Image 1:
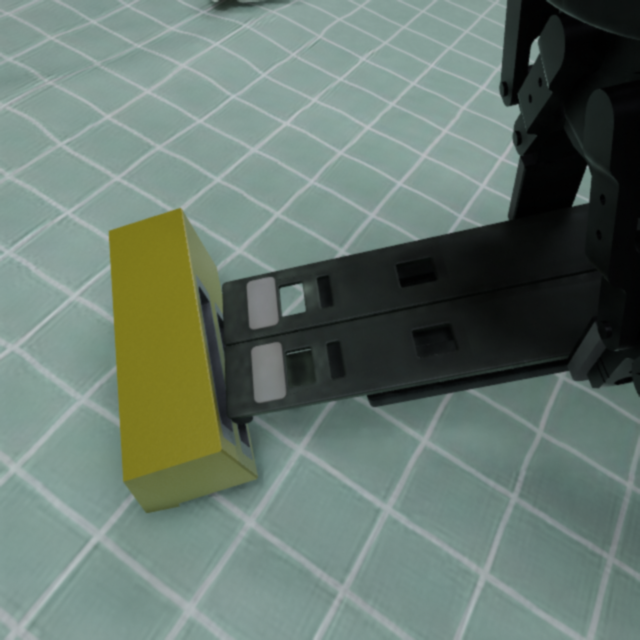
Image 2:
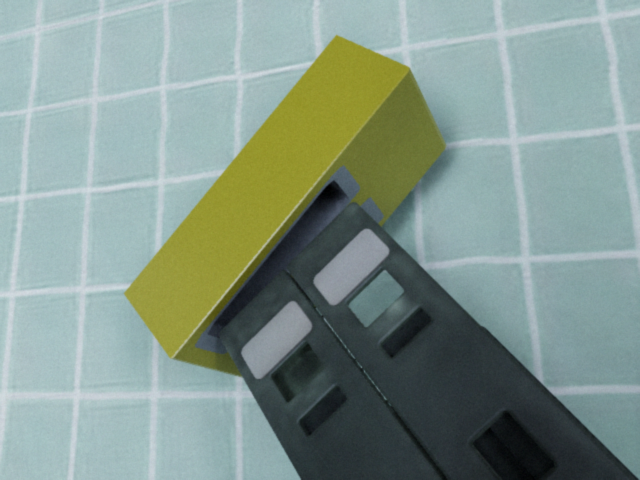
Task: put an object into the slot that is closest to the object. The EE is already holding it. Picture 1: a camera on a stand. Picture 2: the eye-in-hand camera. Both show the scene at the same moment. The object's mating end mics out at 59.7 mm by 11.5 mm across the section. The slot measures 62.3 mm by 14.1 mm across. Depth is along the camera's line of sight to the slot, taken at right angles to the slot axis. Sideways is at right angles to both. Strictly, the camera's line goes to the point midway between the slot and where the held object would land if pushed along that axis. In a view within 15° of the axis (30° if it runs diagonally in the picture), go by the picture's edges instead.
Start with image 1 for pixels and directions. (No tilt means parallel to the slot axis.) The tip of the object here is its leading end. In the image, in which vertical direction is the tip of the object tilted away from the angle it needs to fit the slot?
Up
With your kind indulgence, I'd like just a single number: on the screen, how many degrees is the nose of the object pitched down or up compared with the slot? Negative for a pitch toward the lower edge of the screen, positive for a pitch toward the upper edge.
+6°
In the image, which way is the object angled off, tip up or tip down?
Tip up
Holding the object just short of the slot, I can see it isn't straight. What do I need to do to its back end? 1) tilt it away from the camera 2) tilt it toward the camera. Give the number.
1
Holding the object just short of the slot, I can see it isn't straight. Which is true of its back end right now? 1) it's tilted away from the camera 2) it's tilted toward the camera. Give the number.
2
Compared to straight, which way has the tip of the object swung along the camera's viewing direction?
Away from the camera
